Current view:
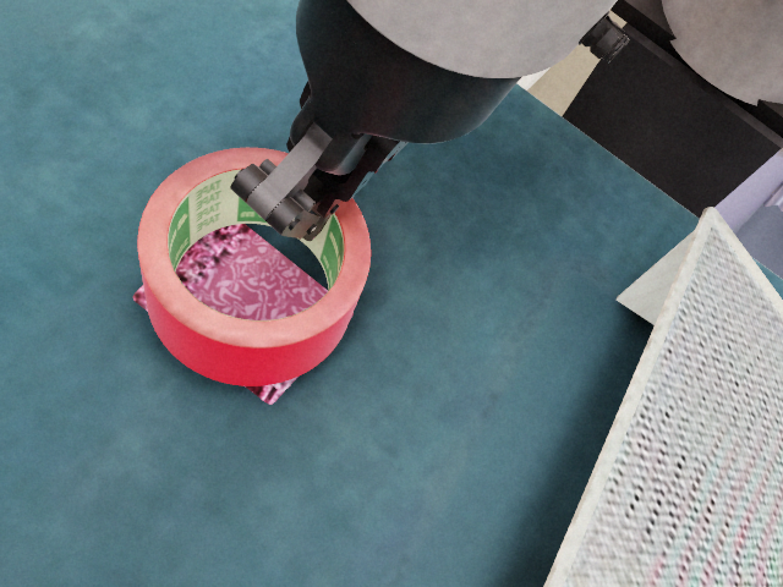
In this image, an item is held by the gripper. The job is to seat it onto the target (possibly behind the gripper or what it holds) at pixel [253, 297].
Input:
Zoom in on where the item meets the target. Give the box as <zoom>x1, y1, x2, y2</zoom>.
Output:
<zoom>100, 60, 490, 450</zoom>
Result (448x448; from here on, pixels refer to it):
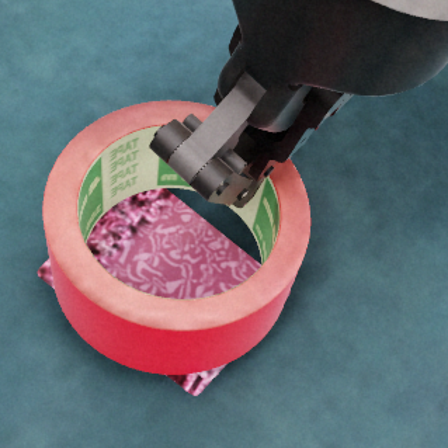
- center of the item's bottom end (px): (174, 264)
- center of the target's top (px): (176, 272)
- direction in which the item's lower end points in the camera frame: [-0.22, 0.44, 0.87]
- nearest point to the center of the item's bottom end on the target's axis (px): (176, 269)
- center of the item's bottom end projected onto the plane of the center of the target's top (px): (173, 267)
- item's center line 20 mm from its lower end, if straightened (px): (177, 242)
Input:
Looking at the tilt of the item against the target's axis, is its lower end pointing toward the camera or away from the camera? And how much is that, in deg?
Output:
0 deg
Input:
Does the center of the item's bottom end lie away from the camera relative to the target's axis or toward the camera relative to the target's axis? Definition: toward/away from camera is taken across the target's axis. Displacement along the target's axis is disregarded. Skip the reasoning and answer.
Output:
away
